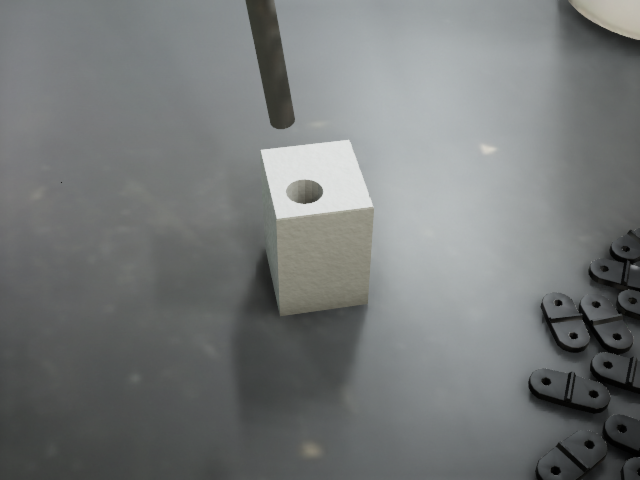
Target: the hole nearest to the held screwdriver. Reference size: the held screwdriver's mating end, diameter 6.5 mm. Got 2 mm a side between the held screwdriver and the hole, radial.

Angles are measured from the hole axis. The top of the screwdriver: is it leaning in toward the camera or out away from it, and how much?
In toward the camera, 3 degrees

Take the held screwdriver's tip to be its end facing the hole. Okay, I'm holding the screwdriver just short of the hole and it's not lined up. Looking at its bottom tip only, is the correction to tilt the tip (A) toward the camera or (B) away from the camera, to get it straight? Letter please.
A

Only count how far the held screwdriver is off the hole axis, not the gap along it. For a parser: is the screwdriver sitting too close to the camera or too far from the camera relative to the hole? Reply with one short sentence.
It is too close to the camera.

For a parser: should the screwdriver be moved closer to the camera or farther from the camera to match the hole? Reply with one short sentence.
It should be moved farther from the camera.

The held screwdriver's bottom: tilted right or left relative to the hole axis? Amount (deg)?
7° right

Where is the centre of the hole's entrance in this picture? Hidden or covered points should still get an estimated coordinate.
(304, 191)

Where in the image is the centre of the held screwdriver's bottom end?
(282, 122)

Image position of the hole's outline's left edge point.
(285, 191)

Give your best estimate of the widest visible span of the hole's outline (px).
38

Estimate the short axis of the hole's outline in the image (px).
24

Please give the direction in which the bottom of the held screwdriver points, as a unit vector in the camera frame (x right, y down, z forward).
[0.11, 0.67, 0.73]

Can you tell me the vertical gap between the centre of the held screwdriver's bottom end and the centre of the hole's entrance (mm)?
26.8

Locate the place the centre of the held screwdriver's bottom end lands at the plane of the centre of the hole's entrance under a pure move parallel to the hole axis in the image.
(285, 200)

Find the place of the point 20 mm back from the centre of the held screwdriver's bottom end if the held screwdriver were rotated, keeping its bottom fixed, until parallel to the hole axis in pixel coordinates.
(281, 56)
